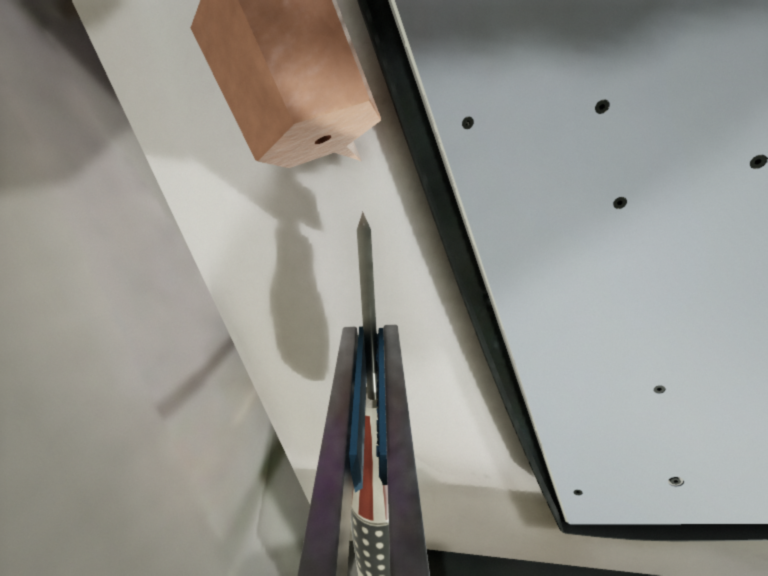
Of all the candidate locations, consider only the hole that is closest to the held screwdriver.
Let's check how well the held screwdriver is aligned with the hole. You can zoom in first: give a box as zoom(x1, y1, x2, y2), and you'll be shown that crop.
zoom(240, 100, 450, 310)
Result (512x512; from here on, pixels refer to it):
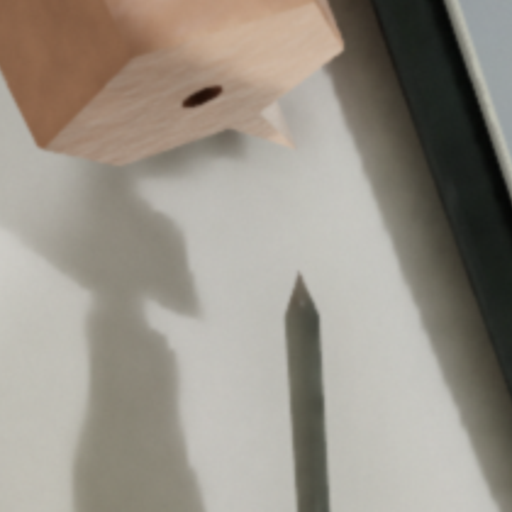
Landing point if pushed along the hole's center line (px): [223, 92]
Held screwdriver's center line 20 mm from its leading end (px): [306, 398]
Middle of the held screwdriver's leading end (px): [299, 270]
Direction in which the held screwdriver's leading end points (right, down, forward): [-0.04, -0.97, -0.23]
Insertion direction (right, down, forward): [-0.39, -0.89, -0.23]
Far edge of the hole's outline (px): [205, 103]

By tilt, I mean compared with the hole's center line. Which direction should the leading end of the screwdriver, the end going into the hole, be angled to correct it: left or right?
left
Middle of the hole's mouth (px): [202, 97]

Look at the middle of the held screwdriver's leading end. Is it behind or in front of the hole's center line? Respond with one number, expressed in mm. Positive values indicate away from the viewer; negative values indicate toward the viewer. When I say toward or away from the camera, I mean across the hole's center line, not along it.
2.2

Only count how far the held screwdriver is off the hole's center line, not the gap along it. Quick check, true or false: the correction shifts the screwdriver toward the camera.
True
